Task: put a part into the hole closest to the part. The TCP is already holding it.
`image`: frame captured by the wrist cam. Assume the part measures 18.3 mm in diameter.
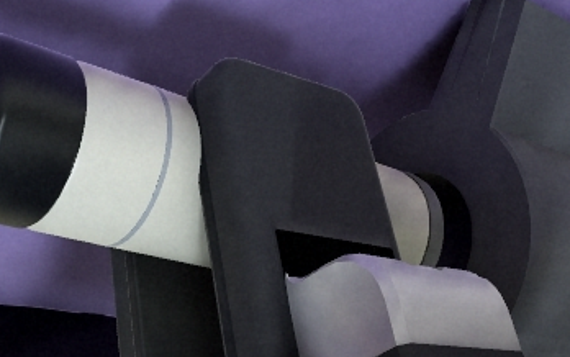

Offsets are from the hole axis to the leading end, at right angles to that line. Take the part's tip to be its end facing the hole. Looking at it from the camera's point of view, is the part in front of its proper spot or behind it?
front
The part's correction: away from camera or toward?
Away from the camera.
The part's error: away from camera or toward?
Toward the camera.
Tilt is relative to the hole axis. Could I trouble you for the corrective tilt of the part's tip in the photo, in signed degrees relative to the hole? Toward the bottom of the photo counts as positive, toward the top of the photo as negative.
-3°
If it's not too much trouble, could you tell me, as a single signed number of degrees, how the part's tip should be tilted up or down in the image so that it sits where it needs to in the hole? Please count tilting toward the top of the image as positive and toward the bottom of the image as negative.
+3°
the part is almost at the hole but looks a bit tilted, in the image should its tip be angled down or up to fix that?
its tip should be angled up.
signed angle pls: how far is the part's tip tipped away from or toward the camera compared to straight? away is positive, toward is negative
-3°
